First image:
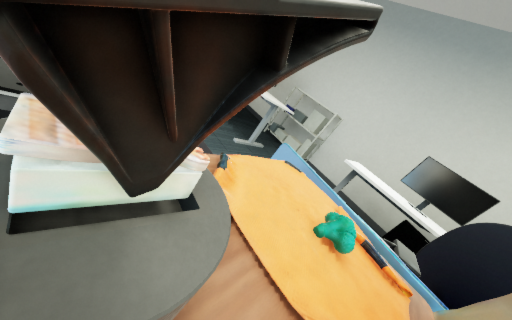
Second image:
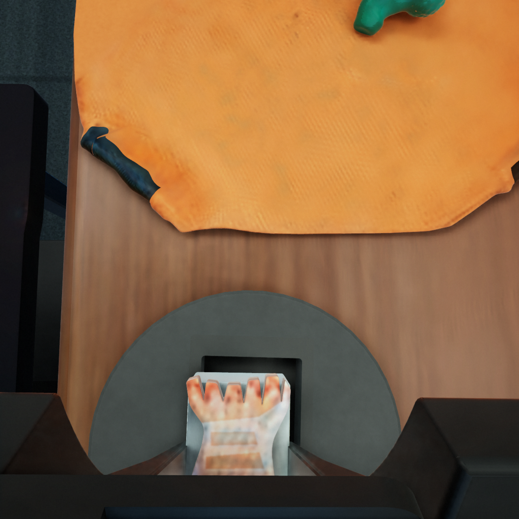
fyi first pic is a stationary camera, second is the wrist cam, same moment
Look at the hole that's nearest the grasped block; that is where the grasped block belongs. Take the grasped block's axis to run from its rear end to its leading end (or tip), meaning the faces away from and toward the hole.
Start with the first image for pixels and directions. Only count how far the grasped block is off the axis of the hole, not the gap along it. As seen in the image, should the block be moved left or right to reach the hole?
Right
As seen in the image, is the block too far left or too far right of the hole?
Too far left
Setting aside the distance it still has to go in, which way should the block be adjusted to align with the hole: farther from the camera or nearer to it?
Nearer
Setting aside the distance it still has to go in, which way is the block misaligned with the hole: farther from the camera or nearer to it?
Farther
